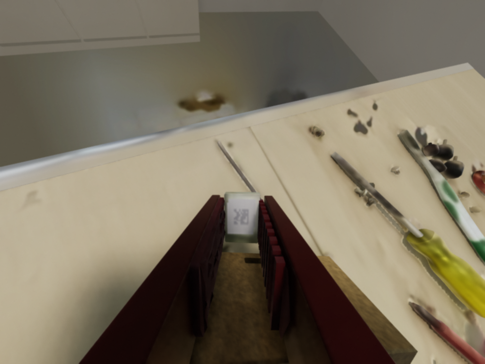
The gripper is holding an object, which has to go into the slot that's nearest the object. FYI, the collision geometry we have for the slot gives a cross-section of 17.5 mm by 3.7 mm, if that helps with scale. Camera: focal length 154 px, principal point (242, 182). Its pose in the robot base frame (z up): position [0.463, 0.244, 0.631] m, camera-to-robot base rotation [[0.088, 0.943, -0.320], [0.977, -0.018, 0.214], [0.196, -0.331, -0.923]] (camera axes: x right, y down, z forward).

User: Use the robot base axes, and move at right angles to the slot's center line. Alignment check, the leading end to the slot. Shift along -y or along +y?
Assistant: +y
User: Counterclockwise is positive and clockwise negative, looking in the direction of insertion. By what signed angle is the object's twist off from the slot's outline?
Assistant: -9°
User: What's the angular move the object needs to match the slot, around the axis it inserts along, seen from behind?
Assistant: 9 degrees counterclockwise
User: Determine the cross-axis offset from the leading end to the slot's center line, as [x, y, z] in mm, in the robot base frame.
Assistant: [3.8, 10.6, 3.2]
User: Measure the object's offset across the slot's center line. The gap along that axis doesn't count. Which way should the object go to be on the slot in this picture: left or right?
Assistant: right
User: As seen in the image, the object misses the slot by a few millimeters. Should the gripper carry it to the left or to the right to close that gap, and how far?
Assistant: To the right, 12 mm
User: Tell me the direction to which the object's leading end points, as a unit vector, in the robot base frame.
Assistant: [0.85, 0.01, -0.53]
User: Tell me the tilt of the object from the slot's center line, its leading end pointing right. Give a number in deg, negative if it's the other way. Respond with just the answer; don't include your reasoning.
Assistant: 8
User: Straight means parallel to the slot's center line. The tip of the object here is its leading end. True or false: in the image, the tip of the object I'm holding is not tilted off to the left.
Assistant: True
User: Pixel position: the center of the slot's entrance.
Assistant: (261, 260)
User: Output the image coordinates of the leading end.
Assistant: (241, 241)
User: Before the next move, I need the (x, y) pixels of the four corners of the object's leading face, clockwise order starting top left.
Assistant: (225, 239), (257, 240), (258, 243), (224, 242)
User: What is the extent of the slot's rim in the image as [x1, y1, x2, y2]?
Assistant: [244, 257, 279, 264]
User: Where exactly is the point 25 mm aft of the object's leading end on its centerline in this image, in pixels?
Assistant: (242, 194)
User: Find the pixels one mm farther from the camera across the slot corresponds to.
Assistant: 1.4
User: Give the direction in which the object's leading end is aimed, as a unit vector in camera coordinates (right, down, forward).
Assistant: [-0.02, 0.97, 0.22]
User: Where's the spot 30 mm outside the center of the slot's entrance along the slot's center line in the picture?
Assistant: (273, 206)
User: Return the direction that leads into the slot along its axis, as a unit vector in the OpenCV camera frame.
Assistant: [-0.15, 0.96, 0.24]
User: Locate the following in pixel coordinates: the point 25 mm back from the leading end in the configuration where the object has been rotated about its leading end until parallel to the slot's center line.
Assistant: (249, 195)
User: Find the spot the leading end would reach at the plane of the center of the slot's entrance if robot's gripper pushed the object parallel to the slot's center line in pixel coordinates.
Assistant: (239, 254)
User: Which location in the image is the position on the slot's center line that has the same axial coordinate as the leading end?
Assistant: (264, 247)
